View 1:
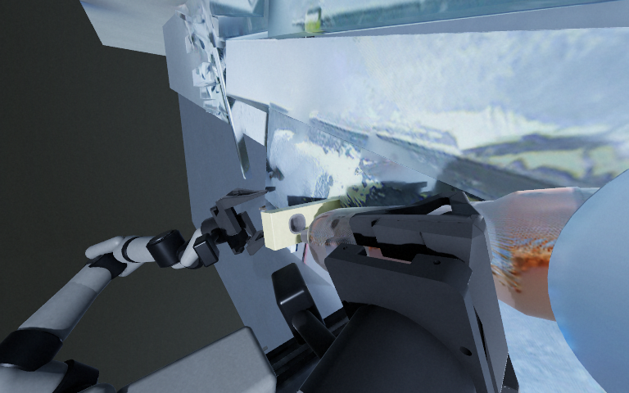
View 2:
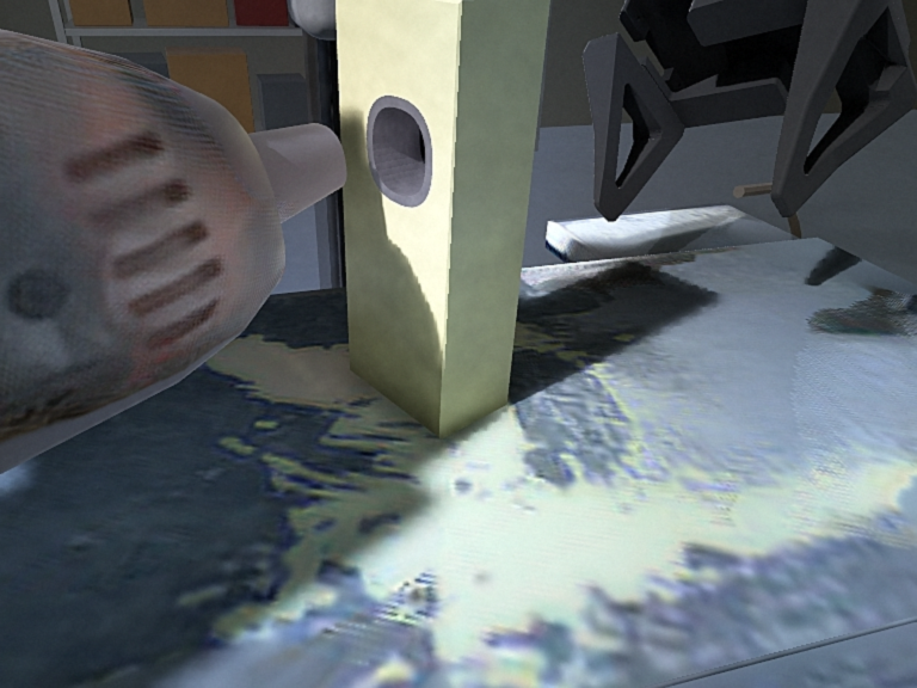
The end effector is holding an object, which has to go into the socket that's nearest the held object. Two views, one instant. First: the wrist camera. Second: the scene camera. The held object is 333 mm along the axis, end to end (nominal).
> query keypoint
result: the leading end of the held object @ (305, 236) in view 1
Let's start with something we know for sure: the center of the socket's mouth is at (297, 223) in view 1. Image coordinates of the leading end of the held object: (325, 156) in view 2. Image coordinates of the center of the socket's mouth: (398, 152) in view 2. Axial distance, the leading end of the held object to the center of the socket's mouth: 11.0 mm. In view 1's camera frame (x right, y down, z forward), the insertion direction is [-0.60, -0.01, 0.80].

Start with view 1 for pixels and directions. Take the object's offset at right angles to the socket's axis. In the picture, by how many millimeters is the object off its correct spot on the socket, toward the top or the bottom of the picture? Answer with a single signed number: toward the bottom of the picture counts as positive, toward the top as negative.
+12.8 mm
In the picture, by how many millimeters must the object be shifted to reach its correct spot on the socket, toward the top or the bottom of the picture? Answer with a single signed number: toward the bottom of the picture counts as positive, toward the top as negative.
-12.8 mm
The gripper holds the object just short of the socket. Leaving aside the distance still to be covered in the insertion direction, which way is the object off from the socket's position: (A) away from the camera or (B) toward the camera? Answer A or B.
A
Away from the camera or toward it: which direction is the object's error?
Away from the camera.
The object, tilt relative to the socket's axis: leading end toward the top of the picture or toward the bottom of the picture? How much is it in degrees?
7° down
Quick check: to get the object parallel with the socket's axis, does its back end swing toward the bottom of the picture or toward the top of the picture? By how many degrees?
7° down
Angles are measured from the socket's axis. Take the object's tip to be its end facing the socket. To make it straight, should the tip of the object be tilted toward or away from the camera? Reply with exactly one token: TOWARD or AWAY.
AWAY
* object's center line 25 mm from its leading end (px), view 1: (319, 236)
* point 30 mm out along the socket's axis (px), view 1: (311, 226)
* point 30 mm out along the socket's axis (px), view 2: (289, 173)
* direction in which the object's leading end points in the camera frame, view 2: [0.68, -0.45, 0.58]
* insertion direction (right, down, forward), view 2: [0.74, -0.32, 0.59]
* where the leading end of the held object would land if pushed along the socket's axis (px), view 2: (361, 149)
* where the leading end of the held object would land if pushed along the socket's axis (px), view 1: (300, 234)
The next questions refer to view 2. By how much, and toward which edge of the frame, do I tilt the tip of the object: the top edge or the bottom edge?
8° toward the bottom edge
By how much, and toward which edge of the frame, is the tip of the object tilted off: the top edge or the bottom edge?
8° toward the top edge
